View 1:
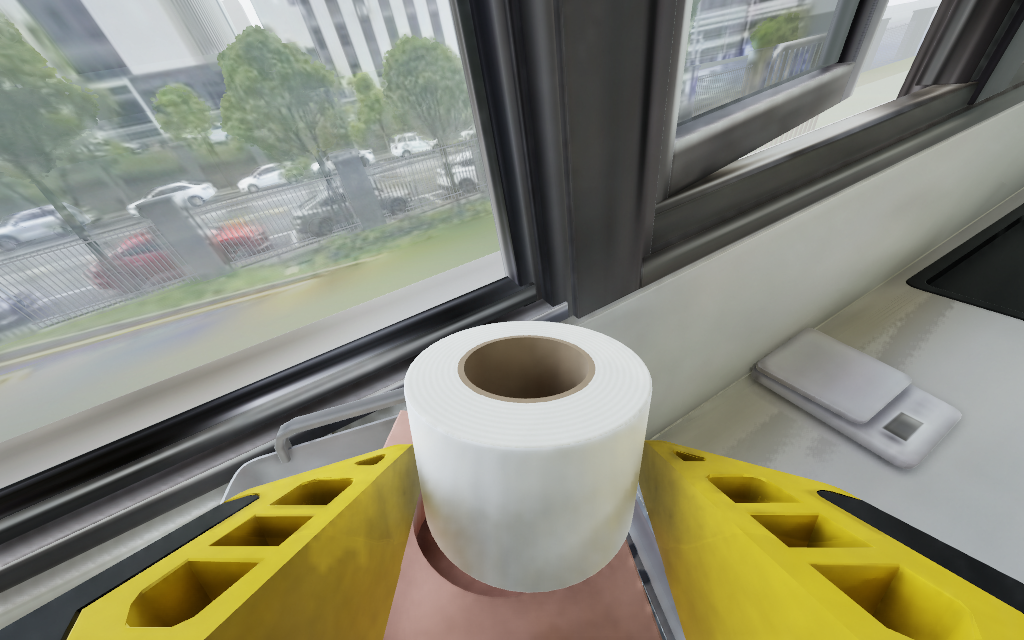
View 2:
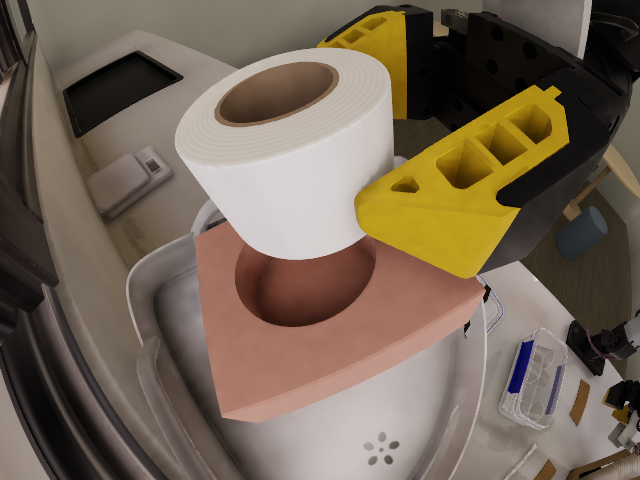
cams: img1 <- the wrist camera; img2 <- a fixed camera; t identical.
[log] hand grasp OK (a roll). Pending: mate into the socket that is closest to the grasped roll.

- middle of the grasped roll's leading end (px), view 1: (527, 478)
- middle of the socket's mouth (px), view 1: (498, 500)
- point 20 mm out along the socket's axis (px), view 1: (503, 461)
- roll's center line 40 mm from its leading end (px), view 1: (525, 368)
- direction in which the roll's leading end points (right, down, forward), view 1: [0.03, 0.93, 0.36]
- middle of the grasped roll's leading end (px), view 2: (308, 185)
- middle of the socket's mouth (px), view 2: (301, 256)
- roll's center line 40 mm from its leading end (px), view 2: (276, 94)
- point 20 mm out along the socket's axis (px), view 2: (286, 226)
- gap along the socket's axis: 28.1 mm
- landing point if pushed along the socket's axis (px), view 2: (325, 232)
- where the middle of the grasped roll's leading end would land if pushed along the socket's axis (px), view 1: (517, 538)

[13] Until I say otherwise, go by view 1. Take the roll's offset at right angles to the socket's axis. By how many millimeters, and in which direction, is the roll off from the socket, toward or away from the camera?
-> 13.3 mm toward the camera

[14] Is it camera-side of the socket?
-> Yes.
